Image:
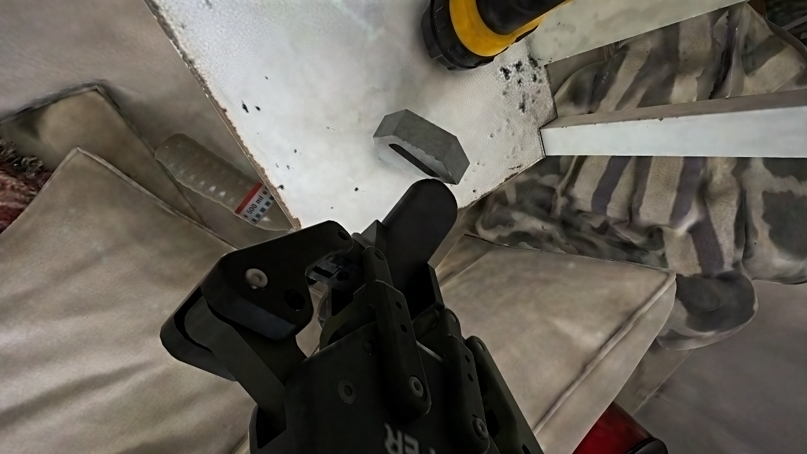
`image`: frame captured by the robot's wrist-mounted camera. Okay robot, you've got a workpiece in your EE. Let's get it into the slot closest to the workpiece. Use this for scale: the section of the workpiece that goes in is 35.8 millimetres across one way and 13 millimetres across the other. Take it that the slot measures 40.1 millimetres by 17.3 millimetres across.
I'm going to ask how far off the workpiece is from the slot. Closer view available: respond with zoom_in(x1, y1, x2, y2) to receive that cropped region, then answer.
zoom_in(350, 100, 560, 310)
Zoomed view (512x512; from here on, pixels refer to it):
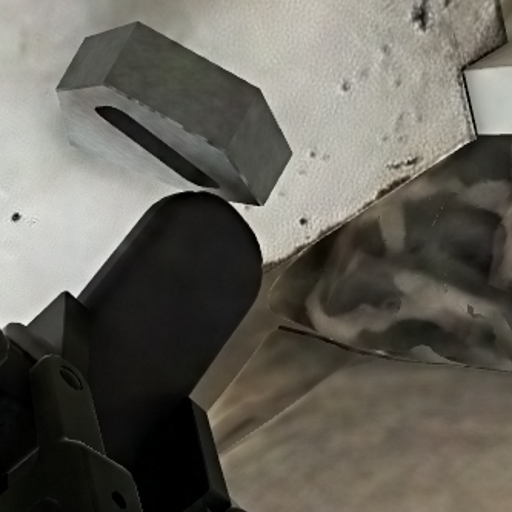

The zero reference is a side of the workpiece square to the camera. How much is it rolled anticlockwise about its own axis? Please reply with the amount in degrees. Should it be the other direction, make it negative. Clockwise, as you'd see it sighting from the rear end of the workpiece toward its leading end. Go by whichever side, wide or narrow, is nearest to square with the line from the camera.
-26

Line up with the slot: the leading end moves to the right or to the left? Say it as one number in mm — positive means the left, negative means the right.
26.5

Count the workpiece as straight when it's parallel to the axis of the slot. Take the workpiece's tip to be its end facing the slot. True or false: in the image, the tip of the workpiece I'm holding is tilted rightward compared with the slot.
True

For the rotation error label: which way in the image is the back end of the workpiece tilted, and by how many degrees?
Left, 8°

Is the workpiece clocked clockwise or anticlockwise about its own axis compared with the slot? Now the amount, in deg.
4° anticlockwise

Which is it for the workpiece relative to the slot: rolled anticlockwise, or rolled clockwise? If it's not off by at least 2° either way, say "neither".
anticlockwise

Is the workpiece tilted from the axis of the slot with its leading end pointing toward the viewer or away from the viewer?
away

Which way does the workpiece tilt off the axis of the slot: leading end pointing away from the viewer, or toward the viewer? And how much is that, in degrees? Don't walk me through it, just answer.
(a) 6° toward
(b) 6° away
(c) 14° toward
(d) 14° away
d
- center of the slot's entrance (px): (158, 149)
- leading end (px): (233, 216)
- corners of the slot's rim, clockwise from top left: (88, 107), (115, 105), (226, 190), (194, 185)
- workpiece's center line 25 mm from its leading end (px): (180, 286)
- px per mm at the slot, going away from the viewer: 0.9
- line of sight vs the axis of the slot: 76°
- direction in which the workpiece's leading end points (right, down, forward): [0.59, -0.76, 0.27]
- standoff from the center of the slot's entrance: 6.2 mm
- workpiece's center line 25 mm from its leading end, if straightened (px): (187, 297)
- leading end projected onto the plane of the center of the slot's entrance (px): (244, 196)
